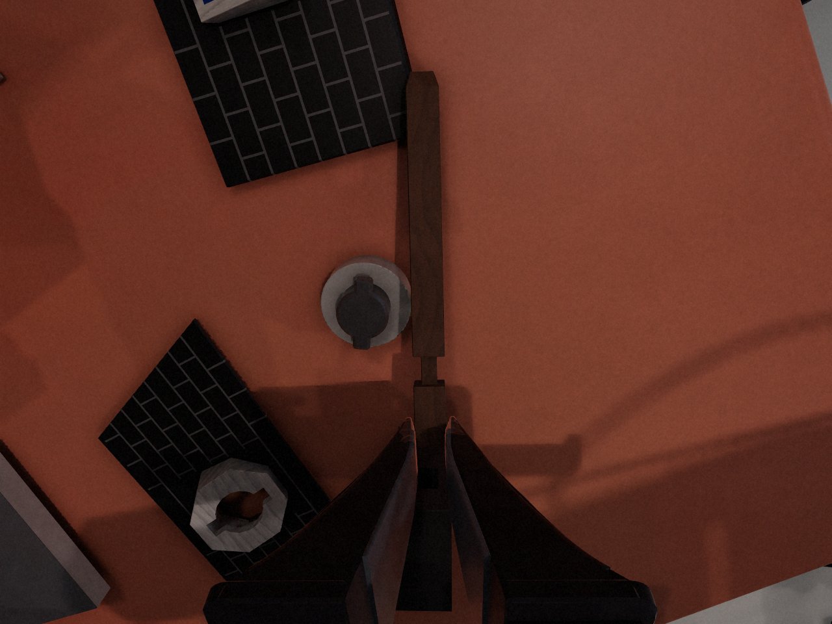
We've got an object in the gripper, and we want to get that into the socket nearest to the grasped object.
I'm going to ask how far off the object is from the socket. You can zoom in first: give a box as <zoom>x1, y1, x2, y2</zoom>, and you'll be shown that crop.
<zoom>320, 310, 560, 550</zoom>
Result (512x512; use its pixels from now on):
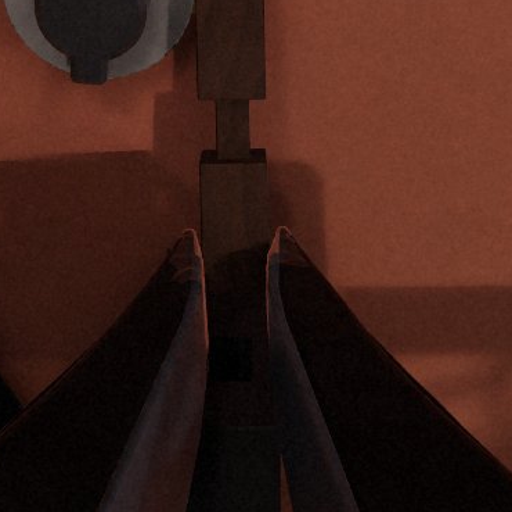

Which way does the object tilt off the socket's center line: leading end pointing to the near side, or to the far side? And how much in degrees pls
near side, 18 degrees

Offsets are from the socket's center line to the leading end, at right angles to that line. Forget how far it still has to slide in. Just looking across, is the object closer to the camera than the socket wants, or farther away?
closer

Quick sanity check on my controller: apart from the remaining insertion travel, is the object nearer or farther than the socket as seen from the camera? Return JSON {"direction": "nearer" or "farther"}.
{"direction": "nearer"}

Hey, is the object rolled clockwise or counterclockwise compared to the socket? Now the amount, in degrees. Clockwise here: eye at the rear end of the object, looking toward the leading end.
counterclockwise, 1 degree
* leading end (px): (236, 283)
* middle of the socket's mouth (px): (219, 358)
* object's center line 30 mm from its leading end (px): (231, 86)
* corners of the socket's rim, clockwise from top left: (188, 337), (252, 337), (252, 381), (184, 381)
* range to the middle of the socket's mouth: 19.7 cm
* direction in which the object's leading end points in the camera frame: [0.03, 1.00, 0.07]
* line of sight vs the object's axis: 72 degrees
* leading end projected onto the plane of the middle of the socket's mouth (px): (239, 397)
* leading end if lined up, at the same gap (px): (216, 248)
